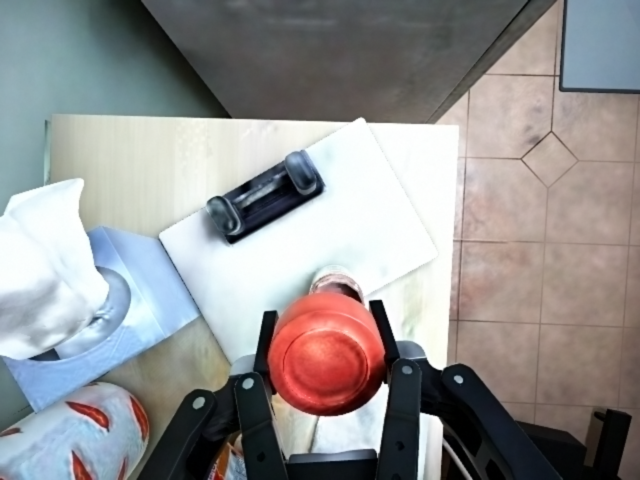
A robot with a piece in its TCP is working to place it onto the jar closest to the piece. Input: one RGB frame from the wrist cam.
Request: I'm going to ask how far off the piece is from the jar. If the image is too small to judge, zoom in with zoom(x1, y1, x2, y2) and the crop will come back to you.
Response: zoom(160, 190, 400, 430)
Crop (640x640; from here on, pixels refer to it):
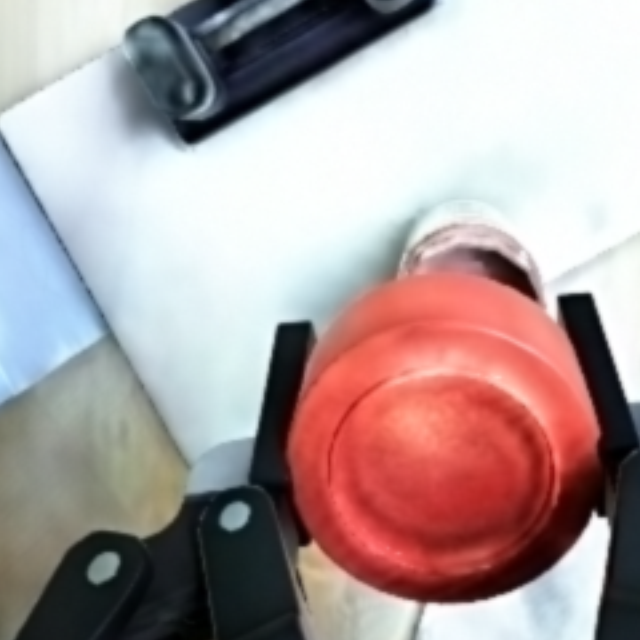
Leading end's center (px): (444, 406)
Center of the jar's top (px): (471, 317)
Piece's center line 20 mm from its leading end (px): (444, 471)
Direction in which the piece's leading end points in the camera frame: [0.02, -0.19, 0.98]
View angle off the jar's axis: 15 deg
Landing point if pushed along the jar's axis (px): (444, 288)
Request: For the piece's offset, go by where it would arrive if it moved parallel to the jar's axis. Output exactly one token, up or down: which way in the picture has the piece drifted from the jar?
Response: up
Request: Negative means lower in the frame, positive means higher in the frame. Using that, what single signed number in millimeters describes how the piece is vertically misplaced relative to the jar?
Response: +9 mm
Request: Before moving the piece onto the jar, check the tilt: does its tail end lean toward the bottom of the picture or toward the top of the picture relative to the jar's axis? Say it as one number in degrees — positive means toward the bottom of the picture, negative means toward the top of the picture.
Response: +10
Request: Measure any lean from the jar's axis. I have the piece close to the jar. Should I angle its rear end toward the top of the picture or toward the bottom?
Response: Top
